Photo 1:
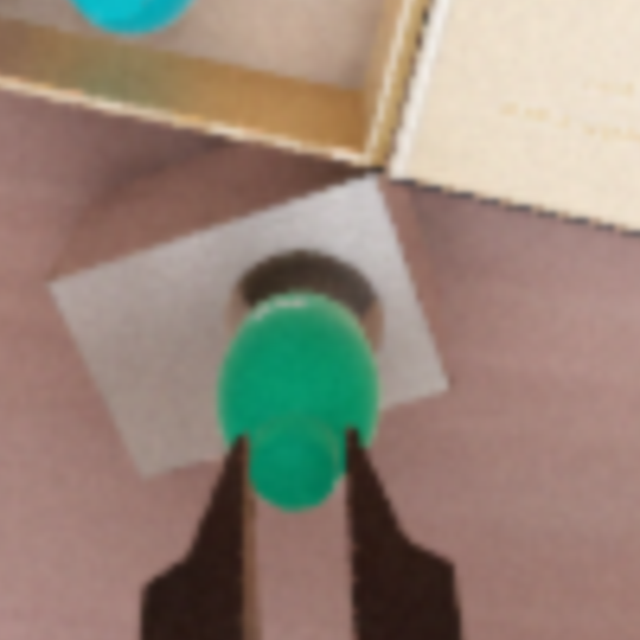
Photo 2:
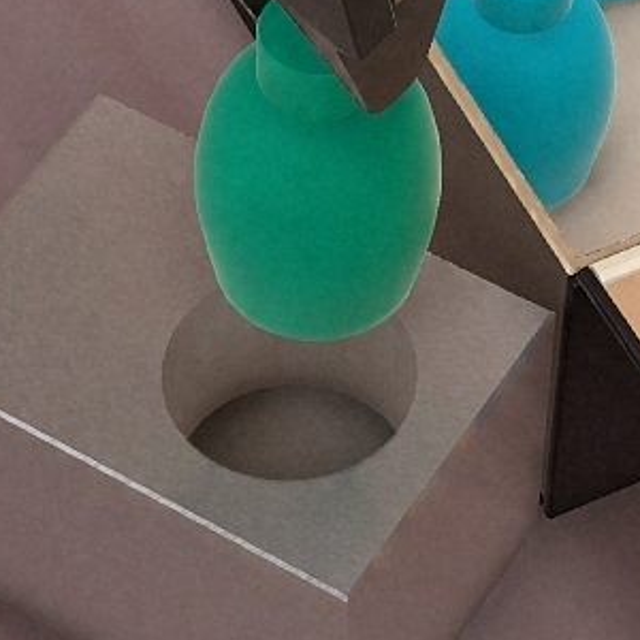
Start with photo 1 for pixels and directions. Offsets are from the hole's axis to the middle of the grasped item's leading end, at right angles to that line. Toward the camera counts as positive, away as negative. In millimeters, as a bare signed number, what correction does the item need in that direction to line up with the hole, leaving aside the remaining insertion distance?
-4.1
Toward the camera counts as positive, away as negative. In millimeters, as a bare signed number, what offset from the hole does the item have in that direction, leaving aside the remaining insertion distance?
4.1
